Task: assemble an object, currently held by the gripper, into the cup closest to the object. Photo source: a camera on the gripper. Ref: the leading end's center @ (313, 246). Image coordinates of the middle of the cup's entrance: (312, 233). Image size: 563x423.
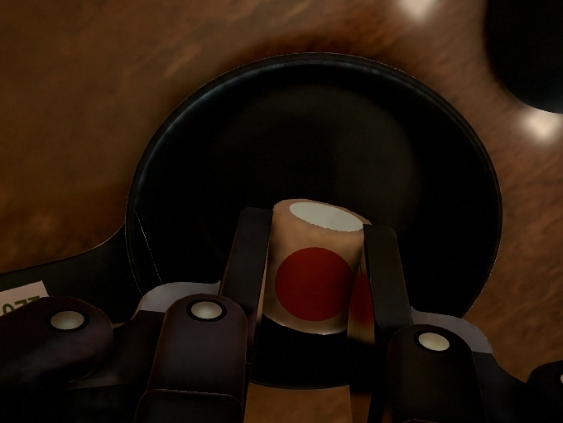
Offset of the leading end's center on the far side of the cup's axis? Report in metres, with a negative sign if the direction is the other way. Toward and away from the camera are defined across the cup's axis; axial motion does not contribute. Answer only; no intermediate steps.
-0.0007
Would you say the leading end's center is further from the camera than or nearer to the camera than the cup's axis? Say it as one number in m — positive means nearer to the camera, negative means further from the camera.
+0.0007
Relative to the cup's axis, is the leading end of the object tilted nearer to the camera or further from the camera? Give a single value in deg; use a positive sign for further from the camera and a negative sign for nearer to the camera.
0
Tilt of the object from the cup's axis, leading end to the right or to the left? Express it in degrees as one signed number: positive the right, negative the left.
0
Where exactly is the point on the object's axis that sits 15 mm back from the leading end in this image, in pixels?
(314, 271)
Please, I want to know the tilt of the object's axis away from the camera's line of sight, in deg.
19°
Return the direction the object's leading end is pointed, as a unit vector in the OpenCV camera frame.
[0.04, -0.31, 0.95]
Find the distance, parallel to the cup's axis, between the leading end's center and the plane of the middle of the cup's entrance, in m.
0.0108 m
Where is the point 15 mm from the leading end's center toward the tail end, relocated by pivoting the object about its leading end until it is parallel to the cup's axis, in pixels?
(314, 272)
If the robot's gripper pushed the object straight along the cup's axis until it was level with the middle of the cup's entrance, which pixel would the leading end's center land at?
(312, 230)
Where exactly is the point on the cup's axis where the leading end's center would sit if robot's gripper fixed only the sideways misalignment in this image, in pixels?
(312, 249)
